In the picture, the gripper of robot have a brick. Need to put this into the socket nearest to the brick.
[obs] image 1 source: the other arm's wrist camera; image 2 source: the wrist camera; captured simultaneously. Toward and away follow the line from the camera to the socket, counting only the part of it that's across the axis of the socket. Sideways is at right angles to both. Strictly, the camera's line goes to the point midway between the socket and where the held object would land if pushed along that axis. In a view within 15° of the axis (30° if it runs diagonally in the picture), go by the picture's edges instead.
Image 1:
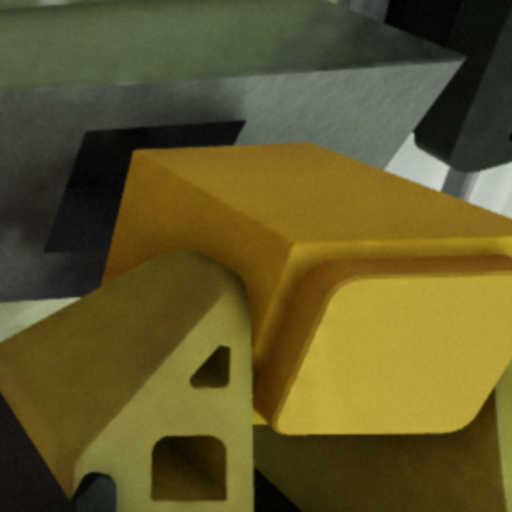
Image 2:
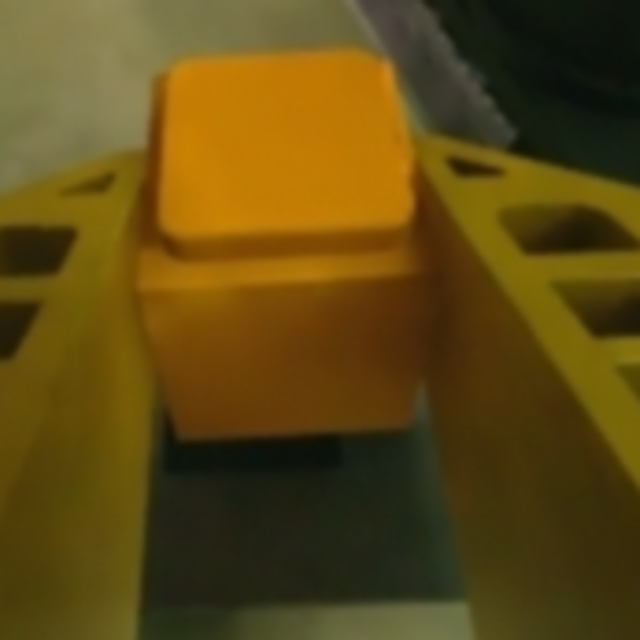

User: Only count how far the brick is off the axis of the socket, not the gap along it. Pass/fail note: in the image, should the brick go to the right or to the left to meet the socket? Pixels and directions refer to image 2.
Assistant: To the left
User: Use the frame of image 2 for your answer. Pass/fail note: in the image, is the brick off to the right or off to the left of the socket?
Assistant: Off to the right
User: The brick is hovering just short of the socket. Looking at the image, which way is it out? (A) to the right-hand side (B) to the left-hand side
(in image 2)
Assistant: A
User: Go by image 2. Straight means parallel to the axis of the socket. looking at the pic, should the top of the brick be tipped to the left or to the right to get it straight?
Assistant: right
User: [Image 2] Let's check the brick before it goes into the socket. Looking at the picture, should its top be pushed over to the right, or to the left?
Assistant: Right
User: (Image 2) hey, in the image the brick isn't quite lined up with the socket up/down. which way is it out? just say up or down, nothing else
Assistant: up
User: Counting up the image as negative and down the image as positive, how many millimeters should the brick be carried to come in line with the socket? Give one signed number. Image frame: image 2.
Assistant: +1.6 mm
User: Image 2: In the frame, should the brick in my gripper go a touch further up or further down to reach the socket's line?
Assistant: down
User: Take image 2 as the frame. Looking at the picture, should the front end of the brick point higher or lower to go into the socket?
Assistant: higher
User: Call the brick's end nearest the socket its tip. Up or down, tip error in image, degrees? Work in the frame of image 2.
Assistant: Down 13°
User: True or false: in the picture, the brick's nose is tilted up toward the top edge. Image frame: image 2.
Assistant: False
